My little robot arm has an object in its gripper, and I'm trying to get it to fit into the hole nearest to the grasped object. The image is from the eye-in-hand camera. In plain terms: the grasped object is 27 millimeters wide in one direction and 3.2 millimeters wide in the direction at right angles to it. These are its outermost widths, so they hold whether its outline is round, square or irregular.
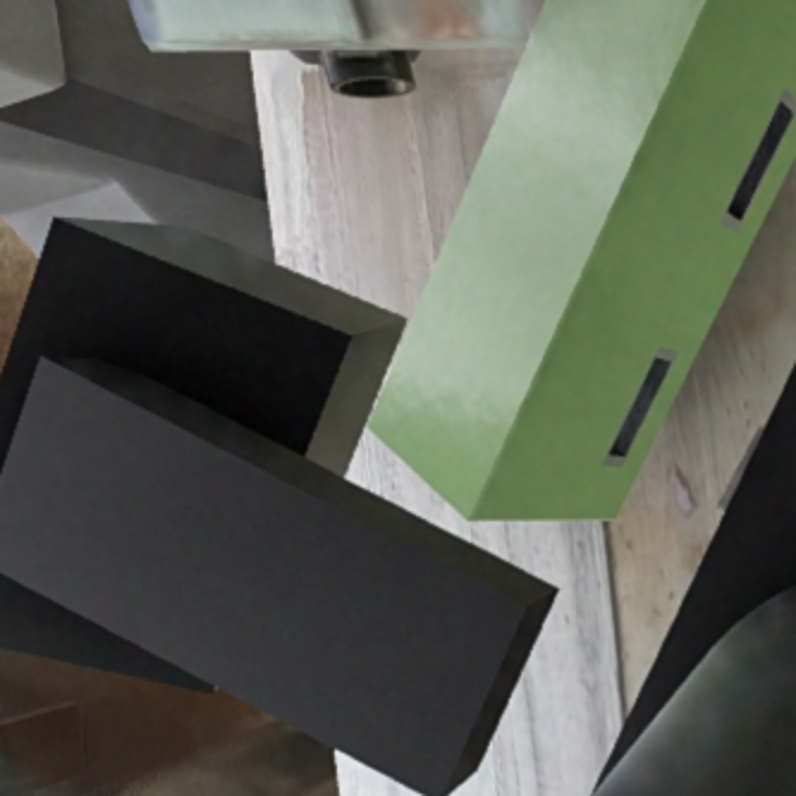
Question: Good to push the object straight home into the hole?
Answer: No. Move the object 3 mm toward the bottom of the picture and 6 mm nearer to the camera. Then guide it straight in.
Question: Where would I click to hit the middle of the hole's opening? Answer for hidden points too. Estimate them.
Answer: (640,408)
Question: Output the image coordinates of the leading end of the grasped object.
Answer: (740,465)
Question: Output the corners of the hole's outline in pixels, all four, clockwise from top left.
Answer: (655,357), (671,361), (625,456), (608,455)
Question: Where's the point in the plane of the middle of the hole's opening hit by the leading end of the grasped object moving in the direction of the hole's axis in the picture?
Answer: (657,407)
